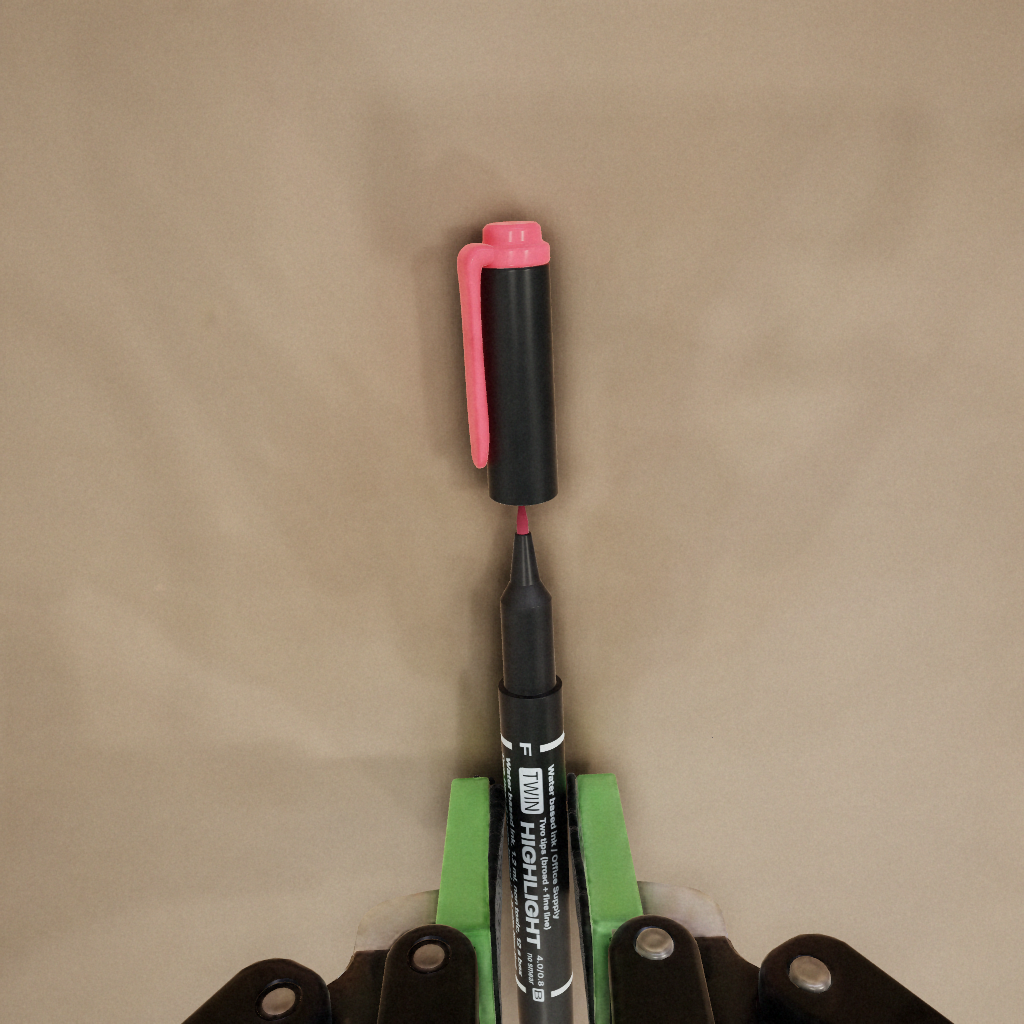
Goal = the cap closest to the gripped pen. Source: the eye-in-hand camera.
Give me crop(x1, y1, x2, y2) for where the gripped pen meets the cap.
crop(400, 390, 660, 650)
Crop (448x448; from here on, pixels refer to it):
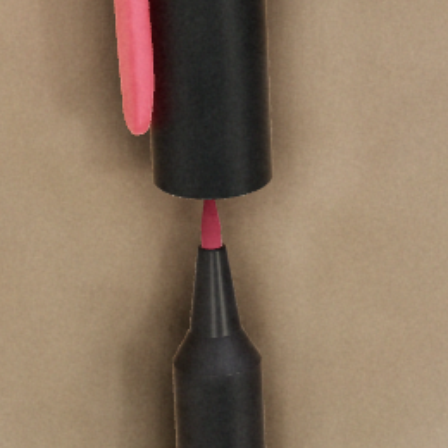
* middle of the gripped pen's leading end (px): (209, 192)
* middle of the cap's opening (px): (212, 178)
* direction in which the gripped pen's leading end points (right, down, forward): [-0.05, -0.96, -0.28]
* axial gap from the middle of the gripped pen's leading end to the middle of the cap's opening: 2 mm
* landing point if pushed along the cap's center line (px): (207, 168)
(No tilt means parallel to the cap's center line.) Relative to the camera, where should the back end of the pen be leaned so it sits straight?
Away from the camera
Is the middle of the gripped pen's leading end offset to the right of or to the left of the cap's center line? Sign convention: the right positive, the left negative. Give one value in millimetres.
0
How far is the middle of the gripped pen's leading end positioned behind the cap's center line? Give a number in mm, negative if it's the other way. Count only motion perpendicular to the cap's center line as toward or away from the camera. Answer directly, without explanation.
+3
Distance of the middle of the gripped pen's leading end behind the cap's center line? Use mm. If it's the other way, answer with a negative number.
+3
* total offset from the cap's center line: 3 mm
